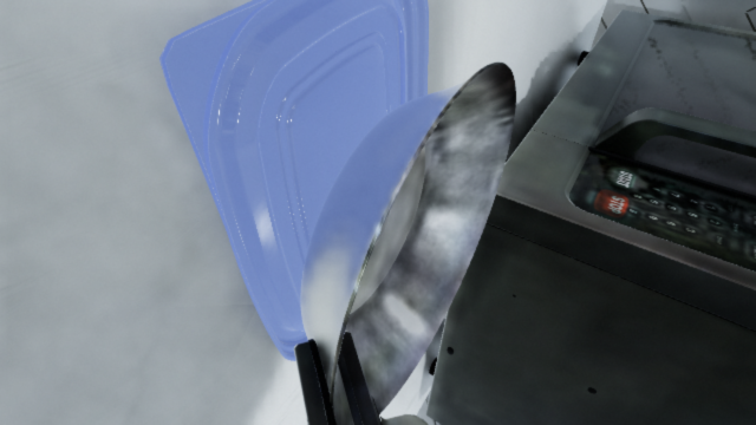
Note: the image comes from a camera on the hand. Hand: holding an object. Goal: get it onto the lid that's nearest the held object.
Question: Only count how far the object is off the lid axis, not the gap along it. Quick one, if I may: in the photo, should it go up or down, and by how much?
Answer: Up, 10.8 mm
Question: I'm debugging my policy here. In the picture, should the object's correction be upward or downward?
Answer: Upward
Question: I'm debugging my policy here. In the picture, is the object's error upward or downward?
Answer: Downward
